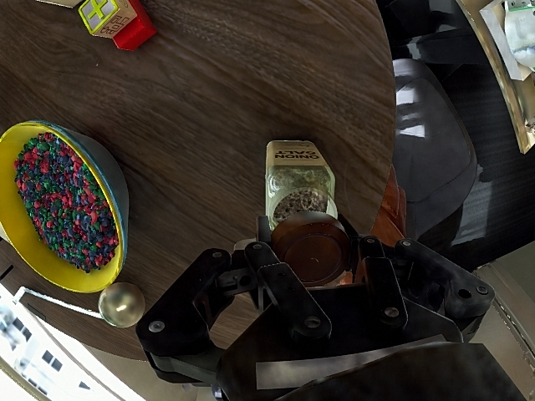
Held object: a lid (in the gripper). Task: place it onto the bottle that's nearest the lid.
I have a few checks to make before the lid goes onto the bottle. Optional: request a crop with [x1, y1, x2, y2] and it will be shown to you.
[250, 130, 410, 290]
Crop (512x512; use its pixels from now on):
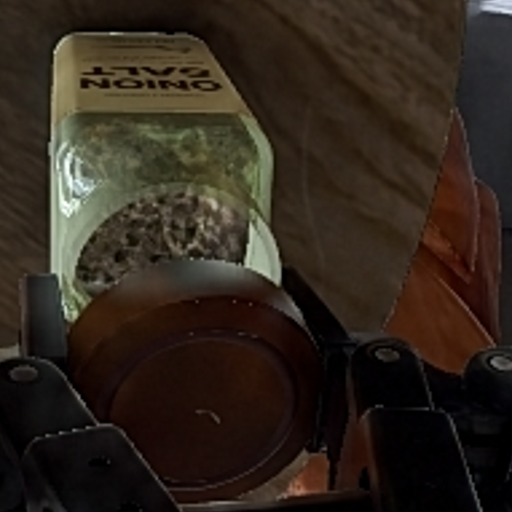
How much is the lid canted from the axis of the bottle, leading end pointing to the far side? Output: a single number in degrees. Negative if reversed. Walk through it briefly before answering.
If it were straight, the lid would be seen about 36° from end-on
It's seen about 38° from end-on
Its back end leans 38 - 36 = 2° to the far side, so its leading end points to the near side
Final answer: -2
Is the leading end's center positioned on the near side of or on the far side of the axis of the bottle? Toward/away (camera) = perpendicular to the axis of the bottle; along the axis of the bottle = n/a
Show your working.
Leading end at [185, 371], bottle at [172, 284]
Gap along the axis ≈ 7.3 mm
Pushed straight on, it lands at [180, 348]
Its miss has a component of 63.8 px to the far side
Scale that way ≈ 4.75 px/mm
Offset = 63.8 / 4.75 = 13.4 mm
Final answer: Far side
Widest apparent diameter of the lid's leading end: 255 px
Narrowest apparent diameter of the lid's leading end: 203 px
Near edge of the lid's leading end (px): [161, 261]
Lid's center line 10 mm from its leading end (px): [196, 406]
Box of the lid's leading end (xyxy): [57, 258, 308, 466]
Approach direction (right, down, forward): [0.01, -0.43, 0.90]
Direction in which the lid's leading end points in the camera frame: [-0.05, -0.44, 0.90]
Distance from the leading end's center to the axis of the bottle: 13.5 mm
